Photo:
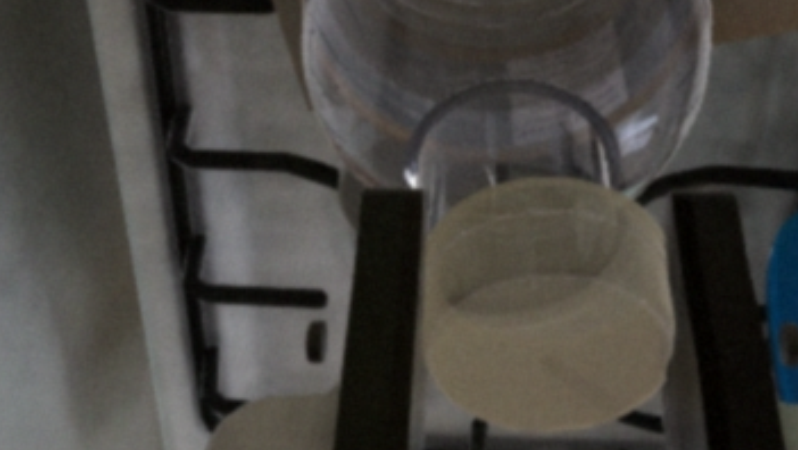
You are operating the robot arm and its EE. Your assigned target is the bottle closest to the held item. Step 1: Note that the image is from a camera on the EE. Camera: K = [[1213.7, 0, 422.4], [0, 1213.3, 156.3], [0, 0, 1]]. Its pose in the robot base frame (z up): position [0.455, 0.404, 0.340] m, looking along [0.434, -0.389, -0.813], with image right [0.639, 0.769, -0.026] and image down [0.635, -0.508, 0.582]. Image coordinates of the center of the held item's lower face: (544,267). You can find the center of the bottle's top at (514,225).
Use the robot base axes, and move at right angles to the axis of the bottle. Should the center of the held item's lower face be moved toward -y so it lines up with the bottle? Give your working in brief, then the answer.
Move to the right ≈ -3.2 mm, along [0.56, 0.83, 0.00]
Move further from the camera ≈ 4.6 mm, along [0.83, -0.56, 0.00]
y: -3.2 × 0.83 + 4.6 × -0.56 = -5.2 mm
Answer: yes
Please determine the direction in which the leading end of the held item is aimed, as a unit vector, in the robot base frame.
[-0.07, 0.07, -1.00]
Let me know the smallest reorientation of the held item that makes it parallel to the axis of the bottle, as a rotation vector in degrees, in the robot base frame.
[-4, -4, 0]
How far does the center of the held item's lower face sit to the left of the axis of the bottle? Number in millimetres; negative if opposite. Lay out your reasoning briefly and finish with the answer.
Leading end at (544,267), bottle at (514,225)
Gap along the axis ≈ 13.4 mm
Pushed straight on, it lands at (538,194)
Its miss has a component of 26.3 px to the right
Scale that way ≈ 8.21 px/mm
Offset = 26.3 / 8.21 = 3.2 mm
Answer: -3.2
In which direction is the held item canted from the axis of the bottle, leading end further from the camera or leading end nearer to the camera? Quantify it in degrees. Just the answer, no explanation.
nearer, 5°
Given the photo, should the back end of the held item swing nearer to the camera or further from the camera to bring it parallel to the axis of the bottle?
nearer
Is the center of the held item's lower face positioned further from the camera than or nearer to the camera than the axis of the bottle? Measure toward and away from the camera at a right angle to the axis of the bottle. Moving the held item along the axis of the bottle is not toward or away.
nearer
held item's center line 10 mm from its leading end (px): (548,336)
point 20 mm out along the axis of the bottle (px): (520,340)
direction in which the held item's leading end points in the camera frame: [0.03, -0.66, 0.75]
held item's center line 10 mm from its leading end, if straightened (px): (549,329)
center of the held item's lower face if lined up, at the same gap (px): (518,299)
